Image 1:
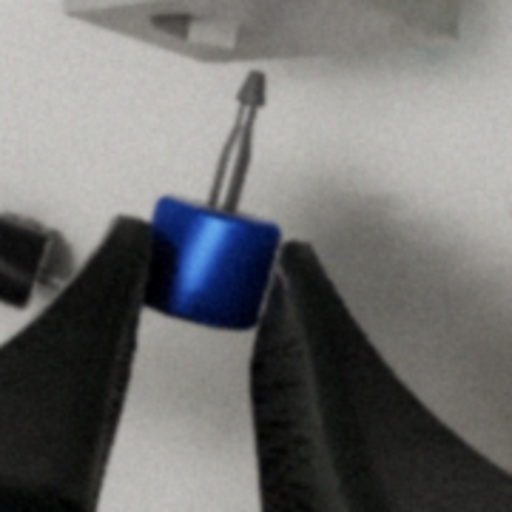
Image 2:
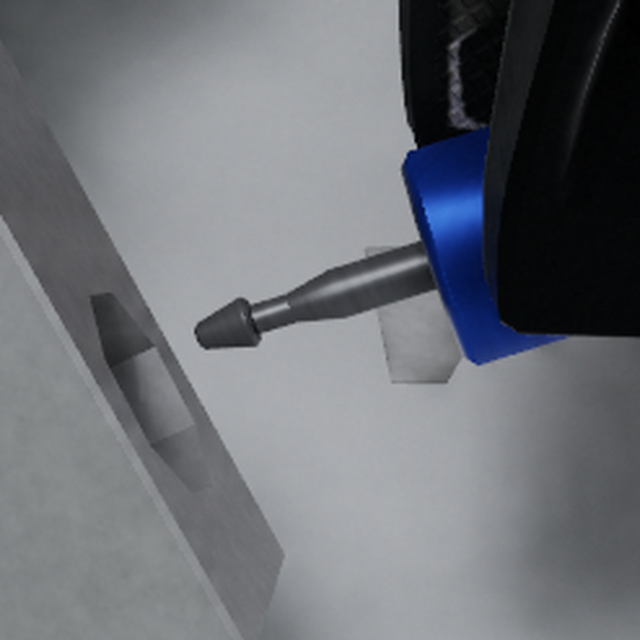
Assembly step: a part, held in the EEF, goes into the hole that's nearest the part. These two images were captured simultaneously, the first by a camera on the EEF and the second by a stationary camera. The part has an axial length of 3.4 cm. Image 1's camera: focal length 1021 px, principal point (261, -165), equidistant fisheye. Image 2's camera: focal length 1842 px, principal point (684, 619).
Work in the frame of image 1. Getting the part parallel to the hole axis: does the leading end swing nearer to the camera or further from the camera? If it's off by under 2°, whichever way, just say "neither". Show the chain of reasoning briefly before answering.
If it were straight, the part would be seen about 79° from end-on
It's seen about 85° from end-on
Its back end leans 85 - 79 = 6° further from the camera, so its leading end points nearer to the camera
Answer: further

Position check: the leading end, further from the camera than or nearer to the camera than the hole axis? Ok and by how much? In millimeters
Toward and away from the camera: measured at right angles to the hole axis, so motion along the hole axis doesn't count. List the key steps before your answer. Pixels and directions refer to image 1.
Image 1: leading end at (258, 71), hole at (210, 32)
Image 2: leading end at (197, 337), hole at (152, 393)
Let g be the gap along the axis, d the offset away from image 1's camera, and s the offset to the right in image 1
s ≈ 7.3 mm
In image 1 it looks 4.1 mm out along the axis: 0.98 g + 0.22 d - 0.01 s = 4.1
In image 2 it looks -2.4 mm across the axis (down is positive): 0.73 d - 0.69 s = -2.4
Solving: g = 3.4 mm, d = 3.6 mm
Answer: further, 3.6 mm

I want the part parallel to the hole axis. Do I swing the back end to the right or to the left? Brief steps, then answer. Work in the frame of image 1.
Leading end at (258, 71)
30 mm back along its center line: (201, 282)
If it were straight, that would be at (218, 288)
The difference has a component of 17.8 px to the left
At about 7.56 px/mm, that's 17.8 / 7.56 = 2.4 mm
Its back end leans asin(2.4 / 30) = 5° that way, so its leading end points to the right
Answer: right
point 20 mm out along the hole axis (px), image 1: (182, 178)
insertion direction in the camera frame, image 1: [0.17, -0.90, 0.40]
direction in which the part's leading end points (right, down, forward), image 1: [0.25, -0.92, 0.30]
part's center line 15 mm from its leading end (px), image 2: (379, 280)
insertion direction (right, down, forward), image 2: [-0.91, 0.42, 0.03]
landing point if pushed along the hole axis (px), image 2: (158, 356)
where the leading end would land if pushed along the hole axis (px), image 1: (262, 47)

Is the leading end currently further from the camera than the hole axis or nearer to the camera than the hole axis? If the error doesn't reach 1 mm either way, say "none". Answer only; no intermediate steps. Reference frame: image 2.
further

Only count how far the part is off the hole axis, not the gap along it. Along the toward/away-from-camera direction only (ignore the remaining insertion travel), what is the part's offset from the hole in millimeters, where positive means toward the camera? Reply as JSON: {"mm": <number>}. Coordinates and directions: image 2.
{"mm": -7.8}
